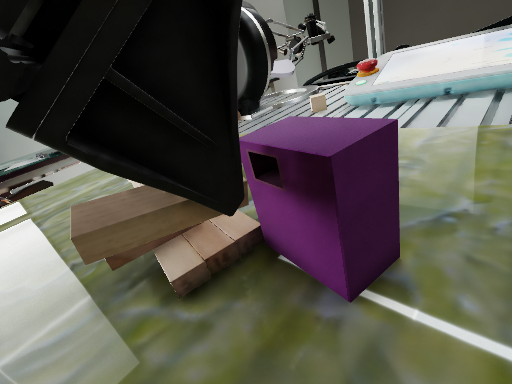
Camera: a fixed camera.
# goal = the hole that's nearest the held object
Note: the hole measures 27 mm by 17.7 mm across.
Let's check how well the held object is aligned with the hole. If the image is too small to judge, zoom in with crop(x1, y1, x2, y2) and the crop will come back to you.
crop(70, 30, 380, 340)
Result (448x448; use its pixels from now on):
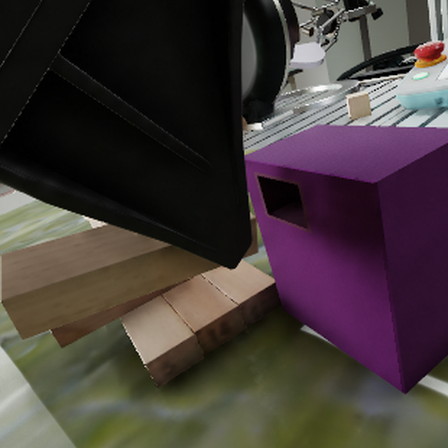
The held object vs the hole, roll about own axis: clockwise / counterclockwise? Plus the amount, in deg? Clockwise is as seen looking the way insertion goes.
clockwise, 12.4°
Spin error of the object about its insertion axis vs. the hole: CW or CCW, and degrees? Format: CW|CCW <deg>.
CW 12.4
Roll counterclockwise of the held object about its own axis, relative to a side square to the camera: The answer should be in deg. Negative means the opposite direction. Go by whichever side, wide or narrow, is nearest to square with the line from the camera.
-33.6
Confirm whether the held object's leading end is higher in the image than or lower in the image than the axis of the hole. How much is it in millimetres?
0 mm
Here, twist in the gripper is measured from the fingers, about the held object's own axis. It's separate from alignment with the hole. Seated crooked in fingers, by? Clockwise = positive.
+5.6°
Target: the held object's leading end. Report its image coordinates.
(241, 220)
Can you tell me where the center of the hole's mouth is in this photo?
(281, 201)
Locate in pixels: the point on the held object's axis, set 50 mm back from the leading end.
(99, 266)
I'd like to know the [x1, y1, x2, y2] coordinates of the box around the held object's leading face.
[225, 190, 258, 253]
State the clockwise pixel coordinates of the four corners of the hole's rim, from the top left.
(257, 175), (297, 184), (308, 229), (267, 214)
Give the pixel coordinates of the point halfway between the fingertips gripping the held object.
(226, 238)
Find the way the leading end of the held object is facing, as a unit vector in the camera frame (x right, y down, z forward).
[0.86, -0.30, 0.41]
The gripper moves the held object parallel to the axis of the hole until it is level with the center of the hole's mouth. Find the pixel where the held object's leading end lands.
(281, 200)
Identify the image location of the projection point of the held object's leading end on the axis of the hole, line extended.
(242, 220)
